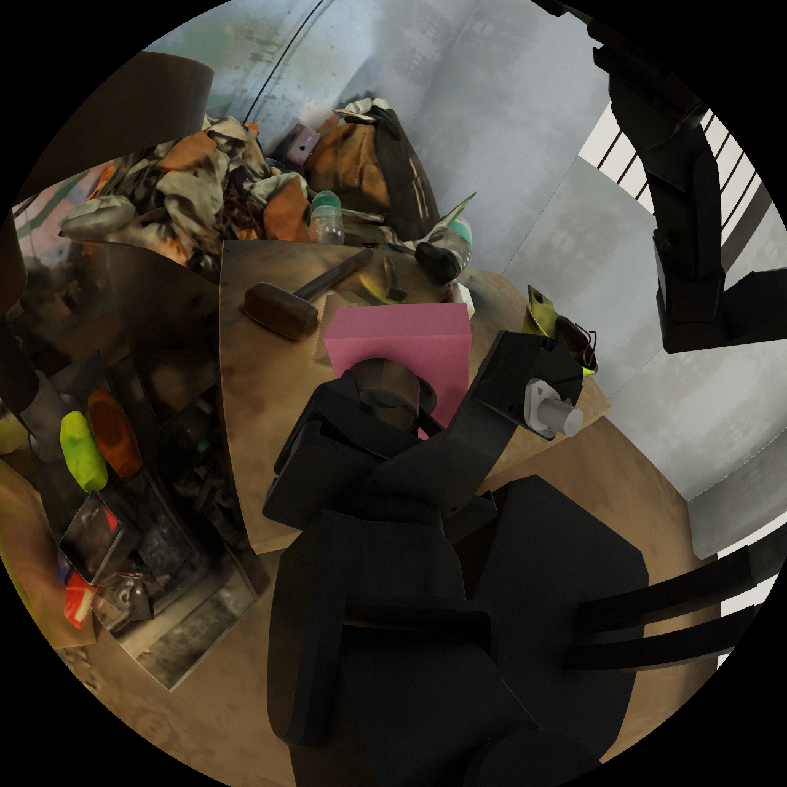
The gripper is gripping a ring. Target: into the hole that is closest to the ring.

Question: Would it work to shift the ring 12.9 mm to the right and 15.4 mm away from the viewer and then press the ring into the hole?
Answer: Yes. It's already straight, so go ahead.
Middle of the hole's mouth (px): (396, 399)
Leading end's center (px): (381, 386)
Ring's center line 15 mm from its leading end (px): (379, 402)
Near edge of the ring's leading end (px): (385, 358)
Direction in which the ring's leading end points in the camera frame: [0.10, -0.74, 0.66]
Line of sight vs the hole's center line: 49°
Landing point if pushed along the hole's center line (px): (382, 383)
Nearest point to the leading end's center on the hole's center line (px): (396, 402)
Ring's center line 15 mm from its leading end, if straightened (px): (378, 401)
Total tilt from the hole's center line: 1°
